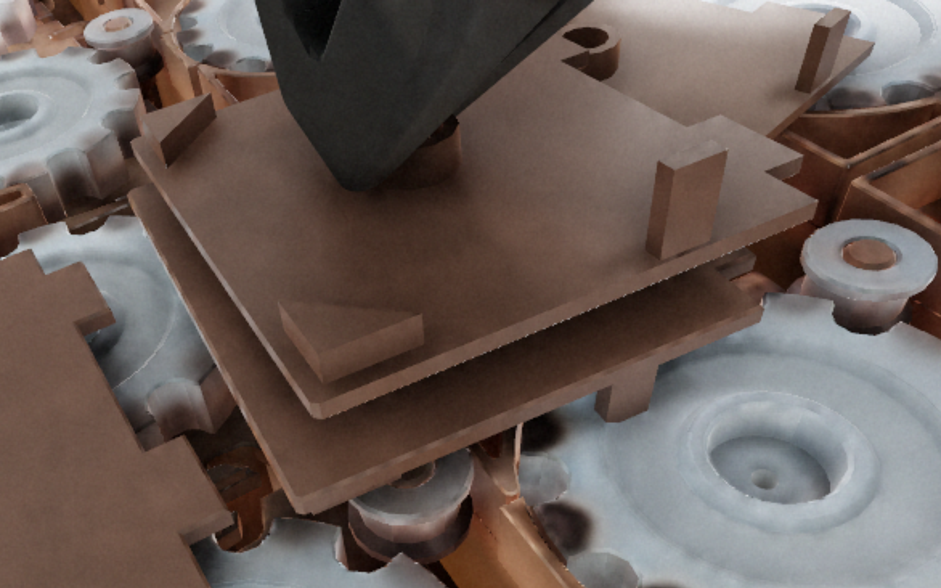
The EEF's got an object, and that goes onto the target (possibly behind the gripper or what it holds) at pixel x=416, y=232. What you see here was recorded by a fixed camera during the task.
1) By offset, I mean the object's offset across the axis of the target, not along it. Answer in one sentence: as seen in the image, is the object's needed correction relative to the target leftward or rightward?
Its needed correction is leftward.
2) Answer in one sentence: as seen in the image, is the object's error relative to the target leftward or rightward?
Its error is rightward.
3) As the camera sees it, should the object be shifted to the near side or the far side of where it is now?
the near side
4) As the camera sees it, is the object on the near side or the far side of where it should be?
the far side
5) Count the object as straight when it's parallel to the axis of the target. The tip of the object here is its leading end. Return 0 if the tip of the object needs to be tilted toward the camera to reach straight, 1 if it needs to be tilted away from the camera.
1
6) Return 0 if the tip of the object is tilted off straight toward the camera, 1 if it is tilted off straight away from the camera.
0
